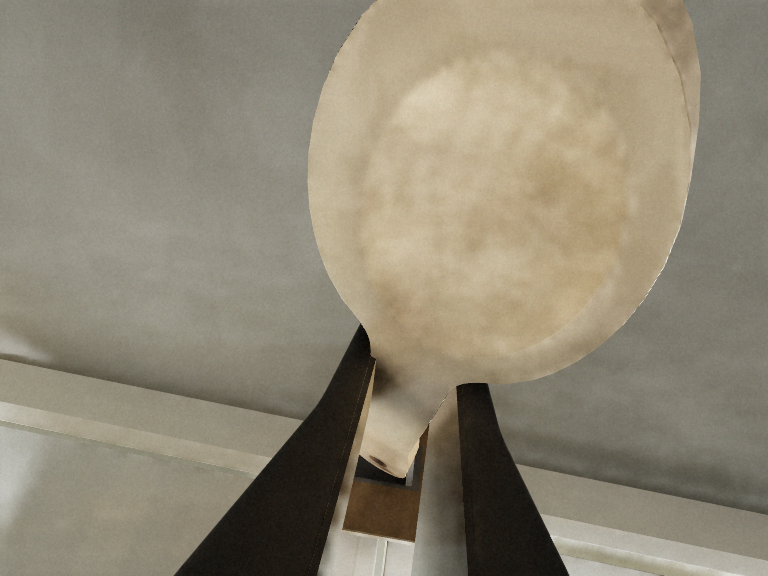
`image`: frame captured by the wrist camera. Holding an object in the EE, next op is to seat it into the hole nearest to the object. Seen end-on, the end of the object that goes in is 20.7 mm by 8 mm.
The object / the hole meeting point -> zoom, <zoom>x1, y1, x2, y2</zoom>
<zoom>310, 390, 440, 520</zoom>
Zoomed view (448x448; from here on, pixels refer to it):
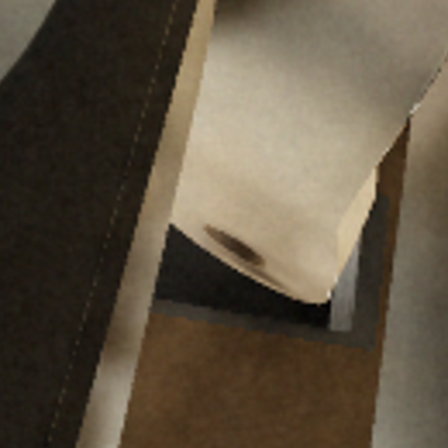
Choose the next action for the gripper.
Twist the object 21° counterclockwise, as seen from its back end. Then push it straight in.
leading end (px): [247, 230]
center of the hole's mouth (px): [243, 247]
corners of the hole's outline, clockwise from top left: [142, 167], [363, 205], [351, 332], [119, 292]
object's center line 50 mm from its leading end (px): [290, 101]
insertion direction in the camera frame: [-0.05, 0.56, 0.83]
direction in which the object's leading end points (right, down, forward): [-0.07, 0.56, 0.83]
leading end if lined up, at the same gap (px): [248, 228]
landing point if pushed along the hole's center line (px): [242, 249]
